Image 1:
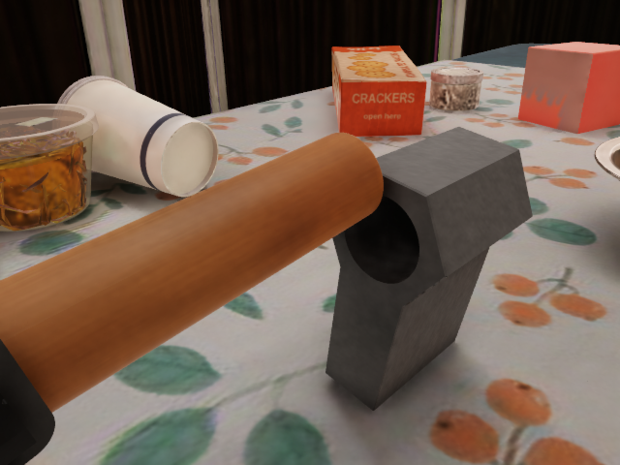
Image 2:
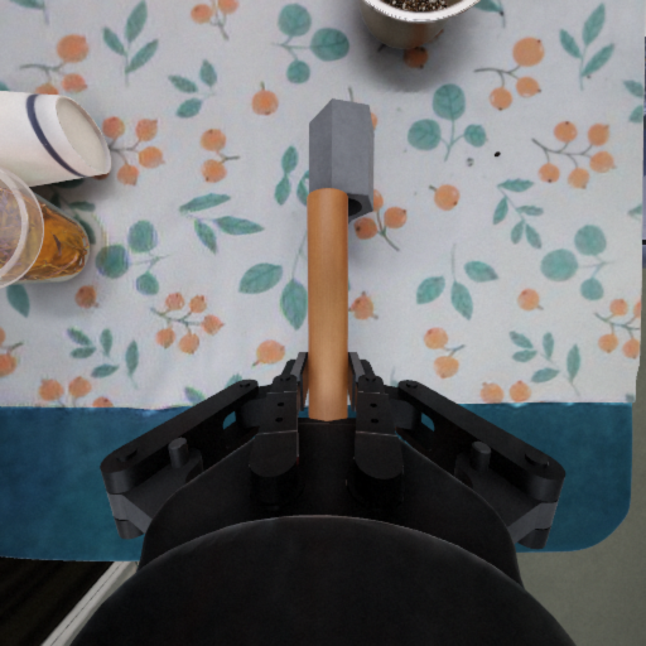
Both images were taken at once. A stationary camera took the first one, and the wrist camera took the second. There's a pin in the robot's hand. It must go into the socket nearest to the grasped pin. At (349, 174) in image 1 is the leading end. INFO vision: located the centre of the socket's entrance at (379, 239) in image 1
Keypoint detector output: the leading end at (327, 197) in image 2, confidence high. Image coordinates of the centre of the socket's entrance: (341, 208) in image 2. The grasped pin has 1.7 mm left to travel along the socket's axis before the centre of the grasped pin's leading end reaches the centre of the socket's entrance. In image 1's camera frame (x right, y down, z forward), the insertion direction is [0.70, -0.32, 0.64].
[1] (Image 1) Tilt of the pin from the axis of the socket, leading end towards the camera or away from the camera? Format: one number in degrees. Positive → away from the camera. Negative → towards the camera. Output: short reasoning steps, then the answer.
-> If it were straight, the pin would be seen about 44° from end-on
It's seen about 46° from end-on
Its rear end leans 46 - 44 = 2° away from the camera, so its leading end points towards the camera
So: -2

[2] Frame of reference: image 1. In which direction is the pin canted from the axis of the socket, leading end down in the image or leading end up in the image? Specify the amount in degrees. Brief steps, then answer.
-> Leading end at (349, 174)
50 mm back along its center line: (213, 247)
If it were straight, that would be at (209, 229)
The difference has a component of 17.4 px down in the image
At about 4.31 px/mm, that's 17.4 / 4.31 = 4.0 mm
Its rear end leans asin(4.0 / 50) = 5° that way, so its leading end points up in the image
So: Up, 5 deg
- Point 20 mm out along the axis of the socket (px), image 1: (334, 264)
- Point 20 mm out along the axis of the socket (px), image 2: (341, 237)
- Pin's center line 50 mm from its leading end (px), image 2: (327, 279)
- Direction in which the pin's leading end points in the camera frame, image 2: [-0.01, -0.99, -0.11]
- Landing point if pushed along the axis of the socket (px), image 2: (327, 194)
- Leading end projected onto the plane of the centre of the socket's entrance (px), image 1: (353, 173)

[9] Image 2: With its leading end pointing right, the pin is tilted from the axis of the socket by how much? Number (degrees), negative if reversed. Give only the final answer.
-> 0

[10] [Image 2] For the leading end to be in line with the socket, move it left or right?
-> Right

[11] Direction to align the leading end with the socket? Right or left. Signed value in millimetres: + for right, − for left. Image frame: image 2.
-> 9.5
